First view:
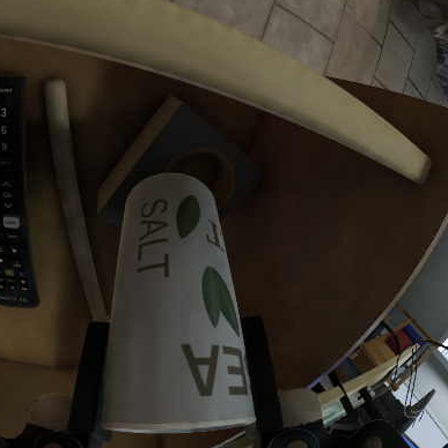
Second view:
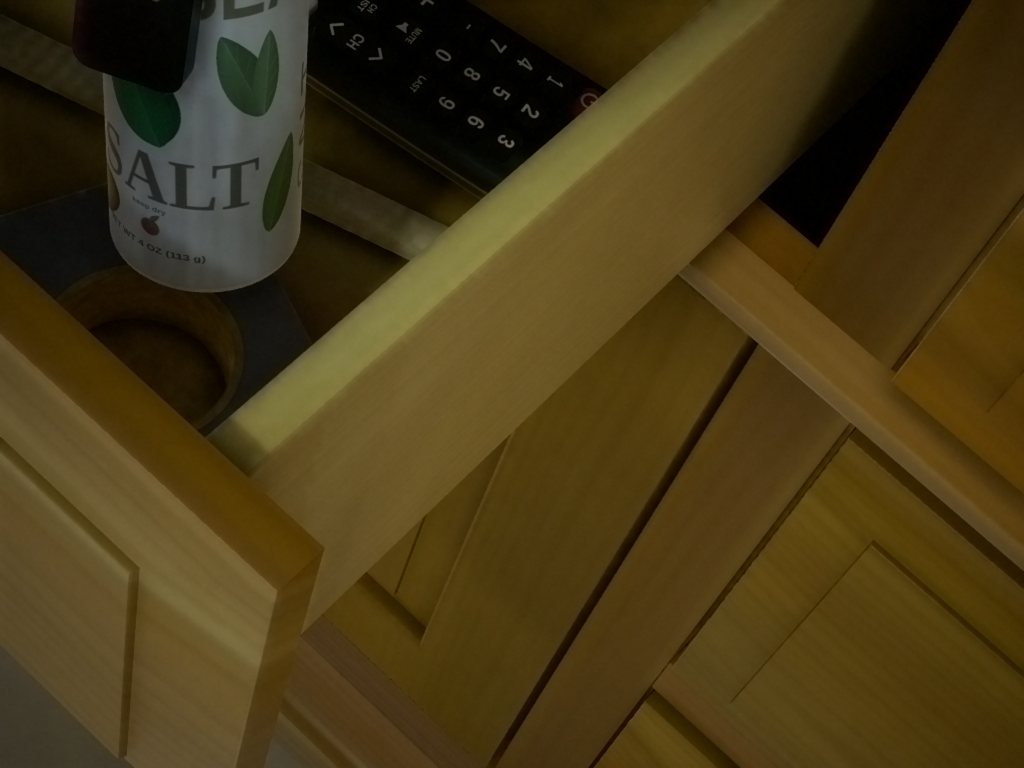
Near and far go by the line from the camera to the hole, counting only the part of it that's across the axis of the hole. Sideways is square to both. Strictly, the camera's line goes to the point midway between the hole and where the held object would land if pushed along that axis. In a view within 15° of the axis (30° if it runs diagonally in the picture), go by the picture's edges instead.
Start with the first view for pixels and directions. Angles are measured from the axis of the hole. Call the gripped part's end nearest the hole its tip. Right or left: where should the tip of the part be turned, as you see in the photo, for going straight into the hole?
left
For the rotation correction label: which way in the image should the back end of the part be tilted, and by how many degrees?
Right, 14°
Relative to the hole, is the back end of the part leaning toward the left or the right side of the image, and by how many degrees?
Toward the left side, 14 degrees
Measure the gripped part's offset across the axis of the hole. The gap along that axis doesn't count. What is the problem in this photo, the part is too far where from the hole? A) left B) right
A
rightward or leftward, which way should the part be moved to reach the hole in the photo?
rightward
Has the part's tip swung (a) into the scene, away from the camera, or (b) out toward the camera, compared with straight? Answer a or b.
b
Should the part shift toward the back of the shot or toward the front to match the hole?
Toward the back
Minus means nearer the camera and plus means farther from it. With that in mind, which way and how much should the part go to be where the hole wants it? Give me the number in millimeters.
+12.7 mm
